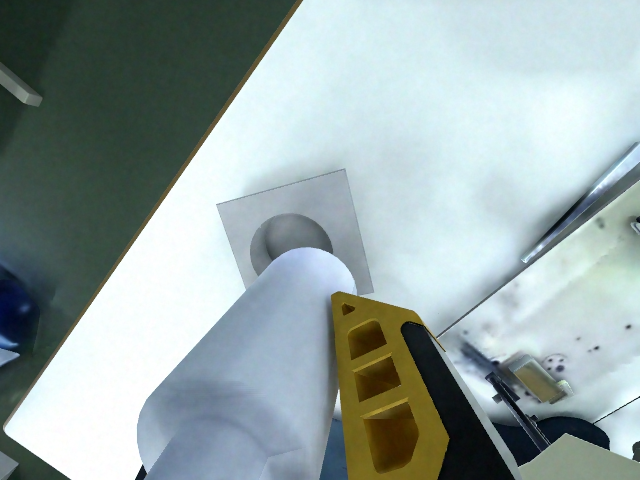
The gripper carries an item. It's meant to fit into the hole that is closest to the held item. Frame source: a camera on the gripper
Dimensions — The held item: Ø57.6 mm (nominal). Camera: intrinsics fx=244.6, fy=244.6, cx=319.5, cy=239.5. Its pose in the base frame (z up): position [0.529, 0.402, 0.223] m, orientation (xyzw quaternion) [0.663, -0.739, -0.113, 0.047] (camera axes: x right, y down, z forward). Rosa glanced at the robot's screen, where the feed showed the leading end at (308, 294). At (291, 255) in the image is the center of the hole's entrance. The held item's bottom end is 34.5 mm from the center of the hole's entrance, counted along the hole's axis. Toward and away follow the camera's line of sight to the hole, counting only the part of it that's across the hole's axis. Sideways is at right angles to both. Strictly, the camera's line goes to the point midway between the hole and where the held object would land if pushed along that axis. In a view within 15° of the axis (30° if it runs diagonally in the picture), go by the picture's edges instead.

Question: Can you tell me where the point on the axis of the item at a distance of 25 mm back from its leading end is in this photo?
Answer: (298, 313)

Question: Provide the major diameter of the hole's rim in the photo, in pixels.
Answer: 85

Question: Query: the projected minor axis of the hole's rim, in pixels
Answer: 79

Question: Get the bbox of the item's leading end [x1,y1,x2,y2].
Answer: [262, 247, 356, 338]

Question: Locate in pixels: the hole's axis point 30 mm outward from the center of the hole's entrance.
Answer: (281, 269)

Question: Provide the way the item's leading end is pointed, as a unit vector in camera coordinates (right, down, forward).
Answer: [0.16, -0.17, 0.97]

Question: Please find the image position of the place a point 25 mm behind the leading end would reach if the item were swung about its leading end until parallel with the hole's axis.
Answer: (302, 316)

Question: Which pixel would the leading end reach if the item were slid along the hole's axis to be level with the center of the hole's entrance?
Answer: (314, 273)

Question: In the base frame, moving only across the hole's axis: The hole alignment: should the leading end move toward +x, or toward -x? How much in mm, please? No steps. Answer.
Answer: 16 mm +x

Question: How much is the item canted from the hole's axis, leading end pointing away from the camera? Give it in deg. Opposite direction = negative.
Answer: 1

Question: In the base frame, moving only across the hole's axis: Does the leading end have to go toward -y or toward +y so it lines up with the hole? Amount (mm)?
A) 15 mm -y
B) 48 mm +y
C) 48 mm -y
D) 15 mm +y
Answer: D

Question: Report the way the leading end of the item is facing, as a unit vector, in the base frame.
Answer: [-0.07, -0.07, -1.00]

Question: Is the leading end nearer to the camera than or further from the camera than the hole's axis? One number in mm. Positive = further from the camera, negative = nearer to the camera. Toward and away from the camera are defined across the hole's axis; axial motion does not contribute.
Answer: 6

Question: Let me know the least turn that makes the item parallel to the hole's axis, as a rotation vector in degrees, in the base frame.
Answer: [4, -4, 0]

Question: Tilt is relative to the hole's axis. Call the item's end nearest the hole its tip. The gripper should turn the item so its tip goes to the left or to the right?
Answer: So the tip goes to the left.

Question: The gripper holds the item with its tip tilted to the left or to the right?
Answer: The tip is tilted to the right.
